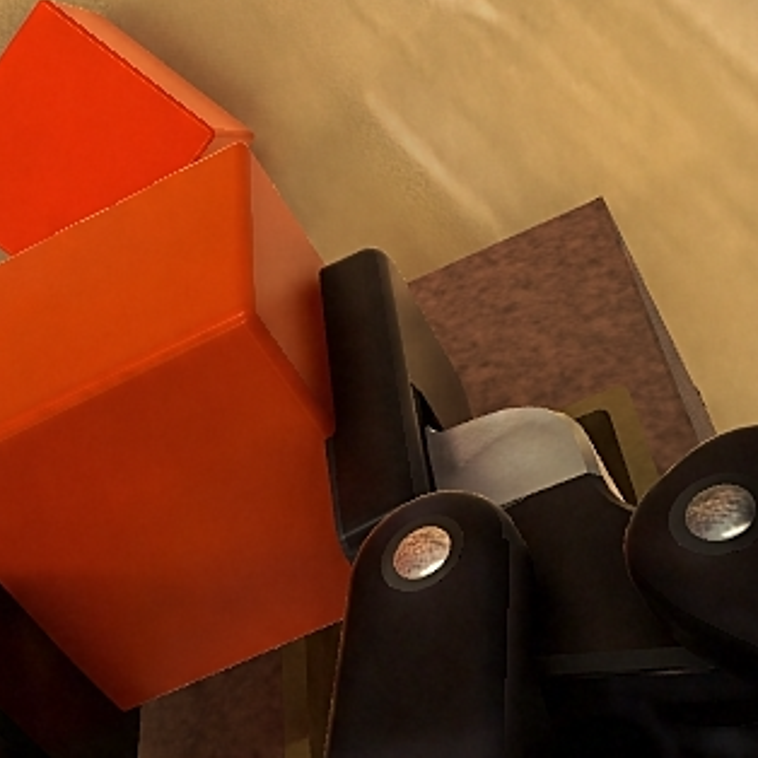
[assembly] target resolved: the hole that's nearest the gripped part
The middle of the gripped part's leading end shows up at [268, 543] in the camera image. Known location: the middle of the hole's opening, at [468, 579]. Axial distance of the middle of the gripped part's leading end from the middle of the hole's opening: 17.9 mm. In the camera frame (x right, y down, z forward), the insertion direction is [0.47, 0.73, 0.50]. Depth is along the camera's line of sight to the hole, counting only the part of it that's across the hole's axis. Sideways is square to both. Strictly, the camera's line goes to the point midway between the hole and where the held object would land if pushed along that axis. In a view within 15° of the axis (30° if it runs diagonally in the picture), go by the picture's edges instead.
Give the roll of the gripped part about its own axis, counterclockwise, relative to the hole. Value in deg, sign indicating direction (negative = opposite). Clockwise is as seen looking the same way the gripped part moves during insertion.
+1
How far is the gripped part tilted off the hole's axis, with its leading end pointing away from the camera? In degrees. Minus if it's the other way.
-1
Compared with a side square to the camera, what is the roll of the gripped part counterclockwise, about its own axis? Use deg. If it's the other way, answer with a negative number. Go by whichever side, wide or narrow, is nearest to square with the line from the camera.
-24
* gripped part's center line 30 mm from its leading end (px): [95, 318]
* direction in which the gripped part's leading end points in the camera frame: [0.48, 0.74, 0.48]
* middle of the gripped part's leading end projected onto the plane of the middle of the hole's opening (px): [353, 655]
